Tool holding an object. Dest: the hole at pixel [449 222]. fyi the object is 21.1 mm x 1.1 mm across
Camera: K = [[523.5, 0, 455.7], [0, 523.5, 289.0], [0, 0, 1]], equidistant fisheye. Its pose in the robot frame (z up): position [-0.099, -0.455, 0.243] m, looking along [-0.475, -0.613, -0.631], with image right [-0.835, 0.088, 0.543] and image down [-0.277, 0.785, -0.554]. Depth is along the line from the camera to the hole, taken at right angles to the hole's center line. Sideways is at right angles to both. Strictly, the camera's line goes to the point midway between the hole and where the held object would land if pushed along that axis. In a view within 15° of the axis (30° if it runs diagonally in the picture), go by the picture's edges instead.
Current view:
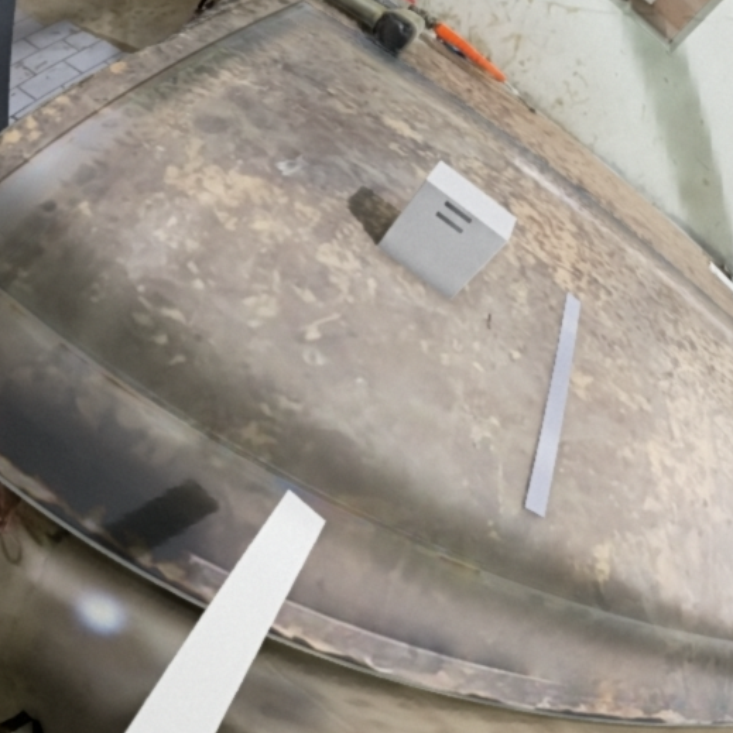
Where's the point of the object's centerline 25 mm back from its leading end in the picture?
(286, 539)
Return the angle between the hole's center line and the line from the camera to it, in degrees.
35°
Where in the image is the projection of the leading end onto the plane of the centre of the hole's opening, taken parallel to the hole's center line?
(462, 213)
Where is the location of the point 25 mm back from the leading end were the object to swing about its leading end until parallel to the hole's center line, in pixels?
(281, 554)
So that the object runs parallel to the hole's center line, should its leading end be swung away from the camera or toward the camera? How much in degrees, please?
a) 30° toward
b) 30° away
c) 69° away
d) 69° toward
a
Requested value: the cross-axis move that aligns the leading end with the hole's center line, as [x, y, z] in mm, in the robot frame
[3.2, -1.5, -13.9]
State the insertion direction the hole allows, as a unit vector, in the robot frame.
[-0.42, -0.91, 0.00]
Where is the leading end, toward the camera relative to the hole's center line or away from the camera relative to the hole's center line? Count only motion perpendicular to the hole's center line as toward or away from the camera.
Toward
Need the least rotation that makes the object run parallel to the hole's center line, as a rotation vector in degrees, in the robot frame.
[-27, 12, 7]
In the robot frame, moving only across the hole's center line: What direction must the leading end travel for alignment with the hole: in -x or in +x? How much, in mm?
+x, 3.2 mm
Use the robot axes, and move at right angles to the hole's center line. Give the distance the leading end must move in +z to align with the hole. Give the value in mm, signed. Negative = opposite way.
-13.9
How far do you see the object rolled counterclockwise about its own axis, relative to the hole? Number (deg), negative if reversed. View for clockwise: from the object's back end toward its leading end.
-5
